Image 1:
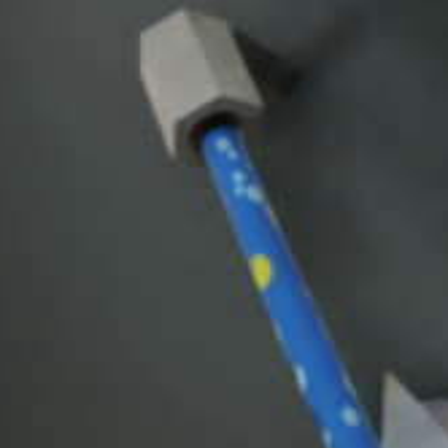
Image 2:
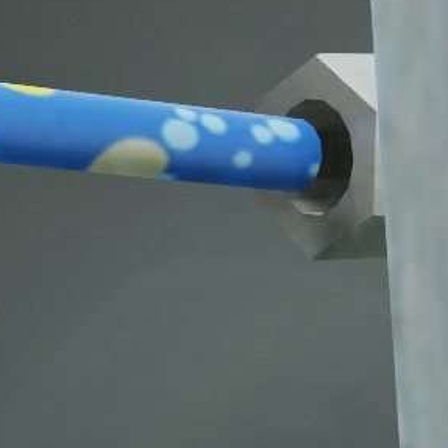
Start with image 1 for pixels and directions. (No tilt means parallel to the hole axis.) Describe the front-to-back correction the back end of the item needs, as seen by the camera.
Leaning away from the camera
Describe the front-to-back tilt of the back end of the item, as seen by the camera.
Leaning toward the camera
